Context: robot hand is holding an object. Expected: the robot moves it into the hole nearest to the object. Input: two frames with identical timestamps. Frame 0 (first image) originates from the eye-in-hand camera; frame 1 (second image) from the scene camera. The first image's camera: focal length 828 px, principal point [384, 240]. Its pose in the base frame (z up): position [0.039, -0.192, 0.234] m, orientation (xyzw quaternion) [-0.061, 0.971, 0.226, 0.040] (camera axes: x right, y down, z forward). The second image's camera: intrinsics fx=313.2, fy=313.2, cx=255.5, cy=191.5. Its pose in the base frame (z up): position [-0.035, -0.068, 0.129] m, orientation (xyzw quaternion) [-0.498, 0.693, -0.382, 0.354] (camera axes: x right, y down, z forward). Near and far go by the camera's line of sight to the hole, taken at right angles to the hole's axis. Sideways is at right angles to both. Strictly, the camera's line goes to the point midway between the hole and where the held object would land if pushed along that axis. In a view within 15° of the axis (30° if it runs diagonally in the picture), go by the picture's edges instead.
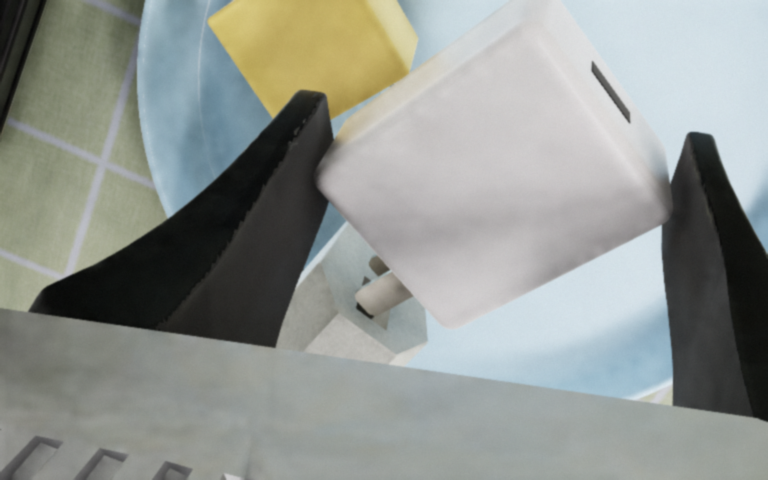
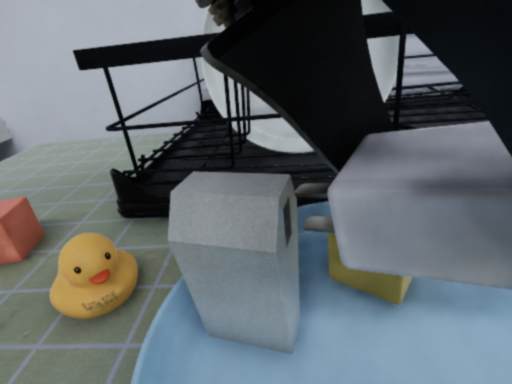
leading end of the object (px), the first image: [369, 288]
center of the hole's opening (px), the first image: [375, 302]
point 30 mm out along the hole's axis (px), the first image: [460, 211]
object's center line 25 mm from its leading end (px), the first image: [458, 237]
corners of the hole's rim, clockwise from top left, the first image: [364, 275], [392, 296], [386, 330], [355, 308]
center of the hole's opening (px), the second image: [287, 222]
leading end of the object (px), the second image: [301, 207]
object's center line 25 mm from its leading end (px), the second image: [380, 208]
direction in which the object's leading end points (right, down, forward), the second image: [-0.83, 0.01, 0.56]
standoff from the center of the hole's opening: 4.0 mm
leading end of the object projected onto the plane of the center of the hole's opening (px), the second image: [289, 206]
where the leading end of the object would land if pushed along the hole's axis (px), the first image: [358, 299]

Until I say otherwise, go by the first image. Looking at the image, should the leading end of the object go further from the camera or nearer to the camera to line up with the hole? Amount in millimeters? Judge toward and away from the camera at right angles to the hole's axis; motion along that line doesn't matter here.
4.6 mm further

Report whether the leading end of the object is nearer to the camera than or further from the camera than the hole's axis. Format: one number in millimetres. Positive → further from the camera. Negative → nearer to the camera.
-4.6

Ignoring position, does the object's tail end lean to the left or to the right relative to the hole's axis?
right

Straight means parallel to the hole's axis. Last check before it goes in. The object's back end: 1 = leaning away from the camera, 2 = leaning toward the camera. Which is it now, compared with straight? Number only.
2

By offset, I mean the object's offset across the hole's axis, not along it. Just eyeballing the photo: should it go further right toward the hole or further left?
It should go further right.

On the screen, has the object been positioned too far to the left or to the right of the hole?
It has been positioned too far to the left.

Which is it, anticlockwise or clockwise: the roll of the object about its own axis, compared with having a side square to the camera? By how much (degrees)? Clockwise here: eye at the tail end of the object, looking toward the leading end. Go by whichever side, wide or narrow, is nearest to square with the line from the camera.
23 degrees anticlockwise

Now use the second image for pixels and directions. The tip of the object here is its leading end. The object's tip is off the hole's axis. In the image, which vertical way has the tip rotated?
Down

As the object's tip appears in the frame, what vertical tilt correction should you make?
Tip tilted up
